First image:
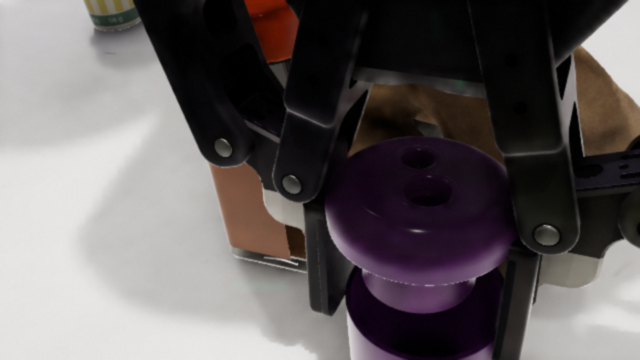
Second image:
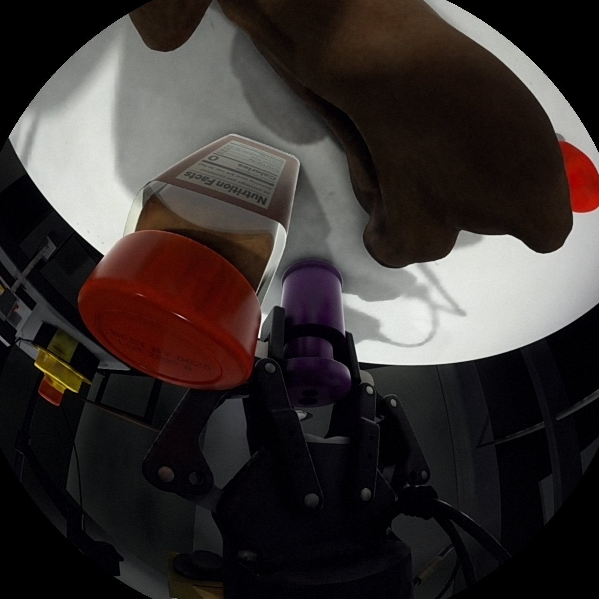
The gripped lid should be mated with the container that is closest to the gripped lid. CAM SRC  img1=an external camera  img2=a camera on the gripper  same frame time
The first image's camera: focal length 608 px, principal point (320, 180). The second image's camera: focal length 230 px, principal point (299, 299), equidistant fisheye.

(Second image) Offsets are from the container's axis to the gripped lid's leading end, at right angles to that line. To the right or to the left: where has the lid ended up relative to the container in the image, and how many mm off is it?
To the left, 1.7 mm
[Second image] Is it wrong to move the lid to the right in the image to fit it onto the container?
No
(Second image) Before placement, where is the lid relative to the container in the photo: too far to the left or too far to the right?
It's too far to the left.
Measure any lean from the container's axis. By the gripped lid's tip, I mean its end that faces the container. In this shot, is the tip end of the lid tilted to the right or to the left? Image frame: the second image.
It's tilted to the left.
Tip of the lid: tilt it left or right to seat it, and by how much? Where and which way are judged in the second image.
Right by 2°
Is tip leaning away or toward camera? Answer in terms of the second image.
away
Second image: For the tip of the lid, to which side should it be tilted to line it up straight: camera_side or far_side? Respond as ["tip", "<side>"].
["tip", "camera_side"]
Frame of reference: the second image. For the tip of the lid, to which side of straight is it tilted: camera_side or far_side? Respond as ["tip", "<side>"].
["tip", "far_side"]
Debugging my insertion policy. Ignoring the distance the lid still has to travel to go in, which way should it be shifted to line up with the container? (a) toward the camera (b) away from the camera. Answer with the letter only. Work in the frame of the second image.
b
